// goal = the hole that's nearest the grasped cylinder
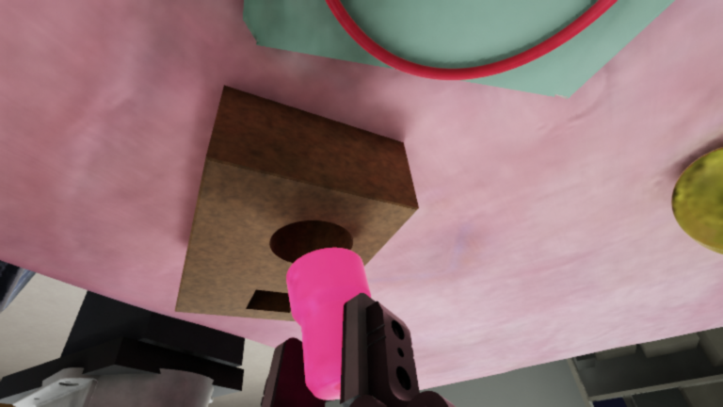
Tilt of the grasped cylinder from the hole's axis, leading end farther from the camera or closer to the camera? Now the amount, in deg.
4.7° farther

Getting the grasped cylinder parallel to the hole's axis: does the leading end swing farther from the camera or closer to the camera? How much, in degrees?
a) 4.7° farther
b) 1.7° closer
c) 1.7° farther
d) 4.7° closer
d

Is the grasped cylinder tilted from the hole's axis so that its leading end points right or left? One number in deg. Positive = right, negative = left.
-8.4

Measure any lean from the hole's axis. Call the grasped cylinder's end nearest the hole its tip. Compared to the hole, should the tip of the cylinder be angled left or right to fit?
Right.

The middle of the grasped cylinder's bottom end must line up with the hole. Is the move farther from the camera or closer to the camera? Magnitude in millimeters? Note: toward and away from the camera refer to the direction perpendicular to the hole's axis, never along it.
6.5 mm farther

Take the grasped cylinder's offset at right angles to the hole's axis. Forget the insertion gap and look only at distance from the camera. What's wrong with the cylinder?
Too close to the camera.

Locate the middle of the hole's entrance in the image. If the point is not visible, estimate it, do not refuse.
[312, 244]

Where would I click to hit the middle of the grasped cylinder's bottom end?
[324, 268]

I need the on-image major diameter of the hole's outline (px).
84

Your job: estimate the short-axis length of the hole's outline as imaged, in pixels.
44

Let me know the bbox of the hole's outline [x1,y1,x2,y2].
[269, 220, 353, 264]

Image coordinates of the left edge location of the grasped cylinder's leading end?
[286, 275]

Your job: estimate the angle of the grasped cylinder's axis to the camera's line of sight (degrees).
57.6

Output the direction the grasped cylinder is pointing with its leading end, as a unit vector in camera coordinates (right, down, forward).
[-0.24, -0.72, 0.65]

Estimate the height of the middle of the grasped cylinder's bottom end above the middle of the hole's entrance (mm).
16.4

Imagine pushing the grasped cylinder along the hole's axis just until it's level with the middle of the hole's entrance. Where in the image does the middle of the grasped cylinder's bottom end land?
[323, 236]

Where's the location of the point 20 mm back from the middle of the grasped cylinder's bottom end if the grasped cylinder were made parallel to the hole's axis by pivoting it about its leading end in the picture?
[325, 314]

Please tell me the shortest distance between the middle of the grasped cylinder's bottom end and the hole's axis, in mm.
8.5
